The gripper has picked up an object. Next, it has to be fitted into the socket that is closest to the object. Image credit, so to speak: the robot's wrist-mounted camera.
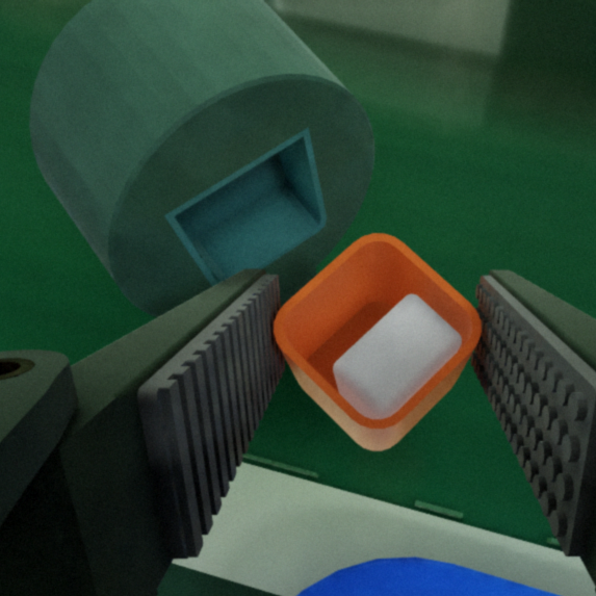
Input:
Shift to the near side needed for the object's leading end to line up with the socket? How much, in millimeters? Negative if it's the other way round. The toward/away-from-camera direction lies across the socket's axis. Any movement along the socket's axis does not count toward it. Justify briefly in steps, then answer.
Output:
Leading end at [327, 304], socket at [258, 221]
Gap along the axis ≈ 30.5 mm
Pushed straight in, it lands at [254, 214]
Its miss has a component of 8.7 px to the near side
Scale that way ≈ 2.61 px/mm
Offset = 8.7 / 2.61 = 3.3 mm
=> -3.3
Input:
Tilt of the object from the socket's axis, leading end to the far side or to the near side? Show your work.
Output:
If it were straight, the object would be seen about 65° from end-on
It's seen about 70° from end-on
Its tail end leans 70 - 65 = 5° to the far side, so its leading end points to the near side
=> near side
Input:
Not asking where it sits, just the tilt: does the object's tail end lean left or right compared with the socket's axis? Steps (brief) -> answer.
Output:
Leading end at [327, 304]
30 mm back along its center line: [421, 394]
If it were straight, that would be at [407, 404]
The difference has a component of 17.0 px right
At about 4.58 px/mm, that's 17.0 / 4.58 = 3.7 mm
Its tail end leans asin(3.7 / 30) = 7° that way, so its leading end points left
=> right
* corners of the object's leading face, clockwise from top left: [268, 317], [369, 228], [370, 295], [293, 365]
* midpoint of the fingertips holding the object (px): [377, 323]
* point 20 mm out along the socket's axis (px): [304, 278]
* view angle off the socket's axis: 54 deg
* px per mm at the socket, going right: 4.0
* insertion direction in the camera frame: [-0.61, -0.76, 0.23]
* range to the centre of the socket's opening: 14.3 cm
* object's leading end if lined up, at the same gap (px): [330, 310]
